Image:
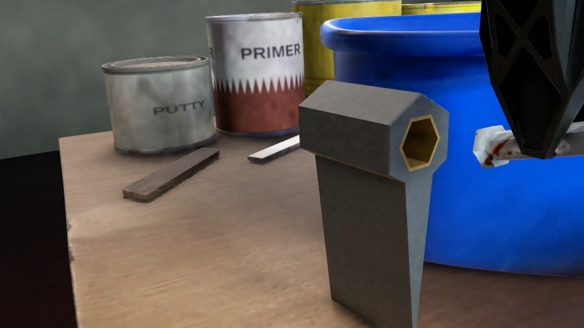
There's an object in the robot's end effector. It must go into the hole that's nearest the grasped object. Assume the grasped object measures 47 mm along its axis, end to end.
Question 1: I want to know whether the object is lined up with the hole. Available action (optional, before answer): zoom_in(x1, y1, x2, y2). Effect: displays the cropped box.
zoom_in(264, 8, 584, 328)
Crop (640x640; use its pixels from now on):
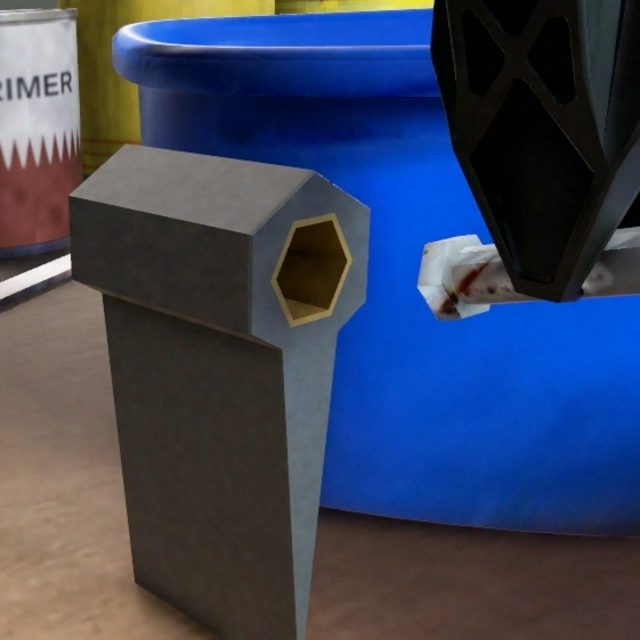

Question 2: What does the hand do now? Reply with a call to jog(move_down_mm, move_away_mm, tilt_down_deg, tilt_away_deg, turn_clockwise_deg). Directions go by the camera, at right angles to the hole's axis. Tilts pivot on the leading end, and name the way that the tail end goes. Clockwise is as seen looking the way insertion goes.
jog(2.8, 0.2, 15, 7, 0)

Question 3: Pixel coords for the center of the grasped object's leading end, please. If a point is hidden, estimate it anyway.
(443, 278)

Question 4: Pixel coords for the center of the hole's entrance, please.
(312, 270)

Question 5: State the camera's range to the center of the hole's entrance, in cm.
16.2 cm

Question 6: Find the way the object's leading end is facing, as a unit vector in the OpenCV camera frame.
[-0.53, 0.05, 0.85]

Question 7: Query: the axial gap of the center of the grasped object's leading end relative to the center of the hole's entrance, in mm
21.6

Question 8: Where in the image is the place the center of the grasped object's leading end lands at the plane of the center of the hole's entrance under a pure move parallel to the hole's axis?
(316, 251)

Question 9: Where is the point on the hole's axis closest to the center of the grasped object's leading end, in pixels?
(438, 299)
